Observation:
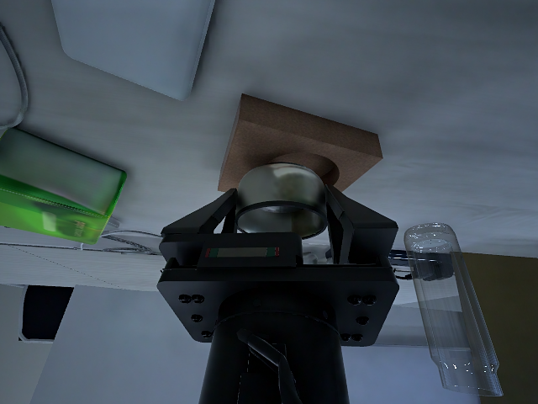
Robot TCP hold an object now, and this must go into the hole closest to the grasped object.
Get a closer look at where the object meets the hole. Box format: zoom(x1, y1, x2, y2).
zoom(160, 90, 390, 320)
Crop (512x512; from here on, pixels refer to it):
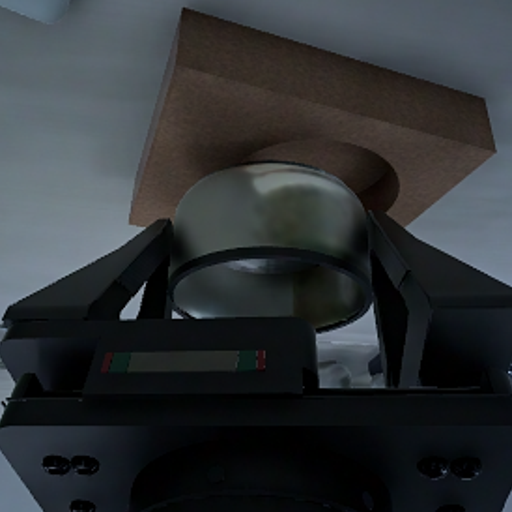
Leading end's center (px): (269, 210)
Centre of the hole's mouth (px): (309, 195)
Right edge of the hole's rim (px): (398, 194)
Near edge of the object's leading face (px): (266, 156)
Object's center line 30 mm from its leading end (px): (268, 281)
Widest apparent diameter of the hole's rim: 177 px
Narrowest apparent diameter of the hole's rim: 98 px
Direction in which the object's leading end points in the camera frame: [0.04, -0.88, 0.48]
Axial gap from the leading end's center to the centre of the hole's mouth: 0.015 m
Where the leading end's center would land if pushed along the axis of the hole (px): (270, 177)
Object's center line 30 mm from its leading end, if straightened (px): (268, 282)
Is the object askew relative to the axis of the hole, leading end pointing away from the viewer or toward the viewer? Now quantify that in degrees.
Away, 1 degree
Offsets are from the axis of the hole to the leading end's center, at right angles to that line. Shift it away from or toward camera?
Away
